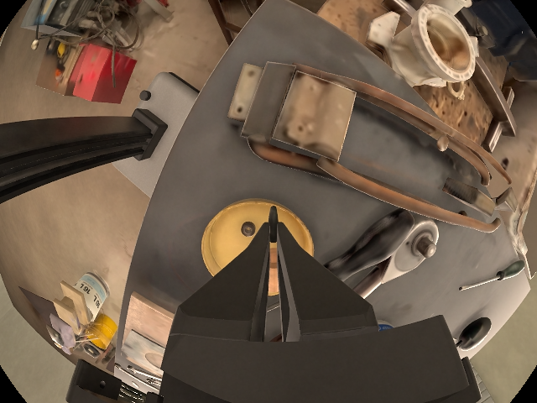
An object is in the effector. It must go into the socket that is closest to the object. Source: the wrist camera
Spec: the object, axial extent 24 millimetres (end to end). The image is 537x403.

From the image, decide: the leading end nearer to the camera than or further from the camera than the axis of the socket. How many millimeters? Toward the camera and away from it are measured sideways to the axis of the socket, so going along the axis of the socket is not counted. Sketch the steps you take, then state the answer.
Leading end at (273, 240), socket at (273, 257)
Gap along the axis ≈ 18.8 mm
Pushed straight in, it lands at (273, 262)
Its miss has a component of 4.6 px nearer to the camera
Scale that way ≈ 1.17 px/mm
Offset = 4.6 / 1.17 = 3.9 mm
Final answer: nearer, 3.9 mm
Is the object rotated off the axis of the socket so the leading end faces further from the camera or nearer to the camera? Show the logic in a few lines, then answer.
If it were straight, the object would be seen about 47° from end-on
It's seen about 43° from end-on
Its tail end leans 47 - 43 = 4° nearer to the camera, so its leading end points further from the camera
Final answer: further
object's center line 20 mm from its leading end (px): (273, 213)
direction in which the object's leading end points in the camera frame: [0.02, 0.80, 0.60]
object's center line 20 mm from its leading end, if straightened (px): (272, 211)
